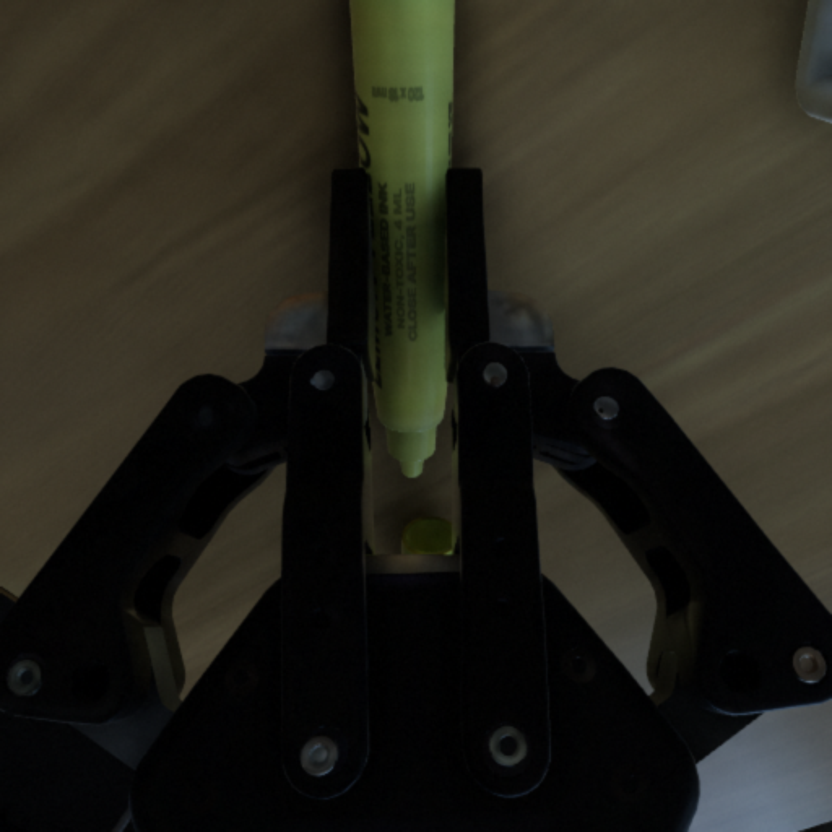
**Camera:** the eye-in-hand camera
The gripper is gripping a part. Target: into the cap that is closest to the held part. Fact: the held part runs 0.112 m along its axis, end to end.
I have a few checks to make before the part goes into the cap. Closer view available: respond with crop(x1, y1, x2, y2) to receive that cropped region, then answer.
crop(320, 400, 560, 640)
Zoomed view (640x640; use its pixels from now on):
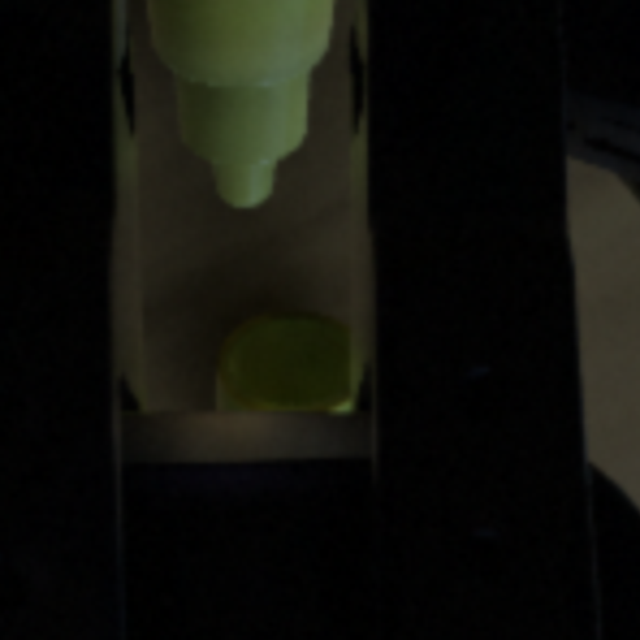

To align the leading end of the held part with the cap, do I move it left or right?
Right

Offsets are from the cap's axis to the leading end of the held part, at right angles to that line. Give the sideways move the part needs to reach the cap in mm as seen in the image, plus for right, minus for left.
+4.5 mm
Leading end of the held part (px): [244, 206]
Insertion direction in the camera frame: [0.02, 0.83, 0.56]
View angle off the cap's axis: 47°
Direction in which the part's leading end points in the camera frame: [0.01, 0.84, 0.55]
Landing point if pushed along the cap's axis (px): [250, 362]
